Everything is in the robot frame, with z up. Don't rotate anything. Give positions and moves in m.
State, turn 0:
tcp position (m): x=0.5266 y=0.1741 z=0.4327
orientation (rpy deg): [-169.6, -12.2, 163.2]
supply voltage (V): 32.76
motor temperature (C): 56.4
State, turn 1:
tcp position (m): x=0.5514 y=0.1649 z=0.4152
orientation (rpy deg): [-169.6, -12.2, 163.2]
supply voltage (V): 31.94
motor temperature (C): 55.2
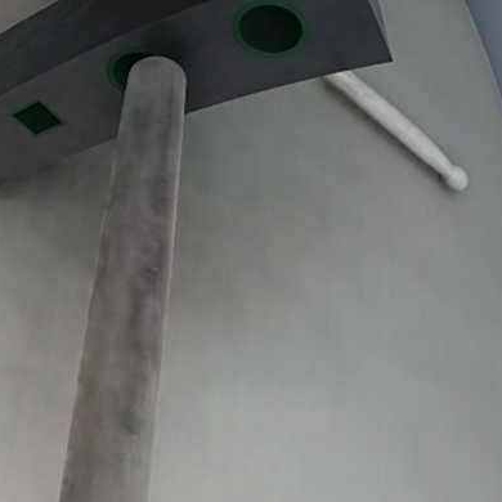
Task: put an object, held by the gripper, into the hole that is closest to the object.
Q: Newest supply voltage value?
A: 31.94 V
